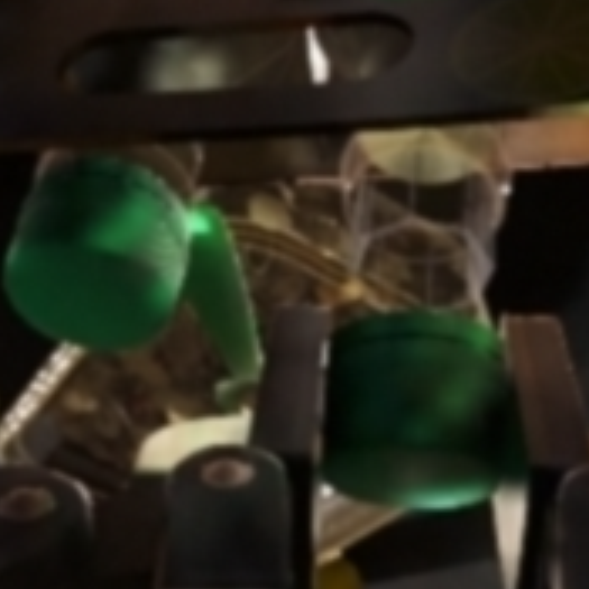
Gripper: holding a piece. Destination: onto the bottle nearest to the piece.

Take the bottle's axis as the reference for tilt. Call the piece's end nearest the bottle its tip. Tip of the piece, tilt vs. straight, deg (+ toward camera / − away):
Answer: 12°
